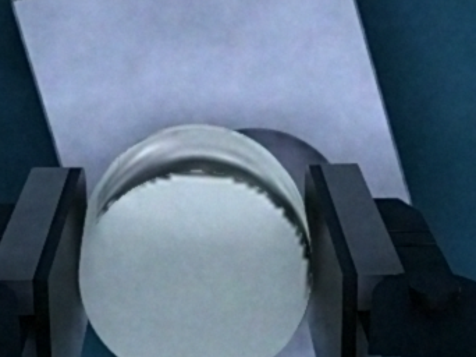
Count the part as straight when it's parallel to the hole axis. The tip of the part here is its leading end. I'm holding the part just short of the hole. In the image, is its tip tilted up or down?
Up

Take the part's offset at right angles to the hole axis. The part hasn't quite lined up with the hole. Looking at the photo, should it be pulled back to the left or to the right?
It should be pulled back to the right.

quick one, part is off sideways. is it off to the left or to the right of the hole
to the left

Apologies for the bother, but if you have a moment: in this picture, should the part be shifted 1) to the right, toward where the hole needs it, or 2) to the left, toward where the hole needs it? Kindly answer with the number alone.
1

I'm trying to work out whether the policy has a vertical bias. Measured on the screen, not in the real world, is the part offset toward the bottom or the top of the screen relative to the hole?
Top

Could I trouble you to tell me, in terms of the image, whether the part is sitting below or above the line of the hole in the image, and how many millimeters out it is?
Above, 7.6 mm

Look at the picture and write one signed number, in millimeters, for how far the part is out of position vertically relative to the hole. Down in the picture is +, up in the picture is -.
-7.6 mm
